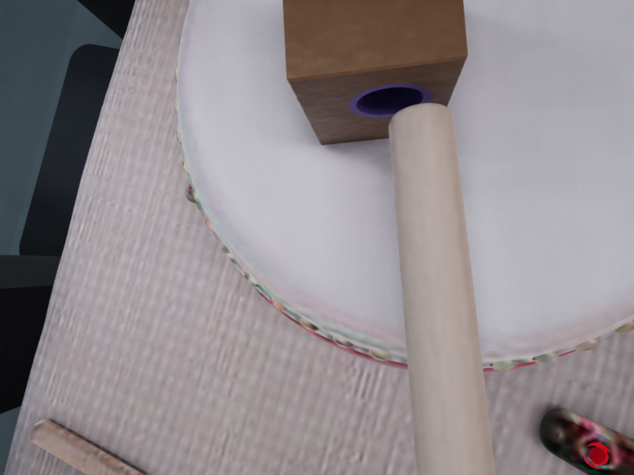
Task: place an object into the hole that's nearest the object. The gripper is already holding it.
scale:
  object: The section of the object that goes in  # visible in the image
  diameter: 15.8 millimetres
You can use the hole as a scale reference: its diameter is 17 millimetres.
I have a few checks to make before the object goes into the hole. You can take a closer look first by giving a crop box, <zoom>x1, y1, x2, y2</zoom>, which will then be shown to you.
<zoom>270, 0, 600, 330</zoom>
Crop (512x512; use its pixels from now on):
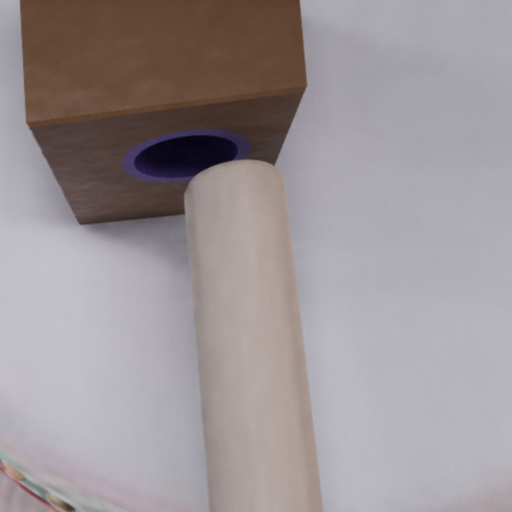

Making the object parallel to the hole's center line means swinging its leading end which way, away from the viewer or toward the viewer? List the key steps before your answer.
If it were straight, the object would be seen about 70° from end-on
It's seen about 63° from end-on
Its tail end leans 70 - 63 = 7° toward the viewer, so its leading end points away from the viewer
Answer: toward

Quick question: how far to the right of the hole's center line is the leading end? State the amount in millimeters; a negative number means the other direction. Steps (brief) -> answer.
Leading end at [232, 180], hole at [185, 158]
Gap along the axis ≈ 5.1 mm
Pushed straight in, it lands at [230, 149]
Its miss has a component of 45.5 px to the right
Scale that way ≈ 6.28 px/mm
Offset = 45.5 / 6.28 = 7.2 mm
Answer: 7.2

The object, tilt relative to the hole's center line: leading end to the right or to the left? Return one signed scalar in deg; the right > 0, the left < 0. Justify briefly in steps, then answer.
Leading end at [232, 180]
50 mm back along its center line: [263, 495]
If it were straight, that would be at [256, 492]
The difference has a component of 5.3 px to the right
At about 6.91 px/mm, that's 5.3 / 6.91 = 0.8 mm
Its tail end leans asin(0.8 / 50) = 1° that way, so its leading end points to the left
Answer: -1
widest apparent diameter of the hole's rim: 105 px
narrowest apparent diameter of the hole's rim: 40 px
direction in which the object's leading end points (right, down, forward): [-0.04, -0.98, 0.20]
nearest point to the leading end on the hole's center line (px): [187, 187]
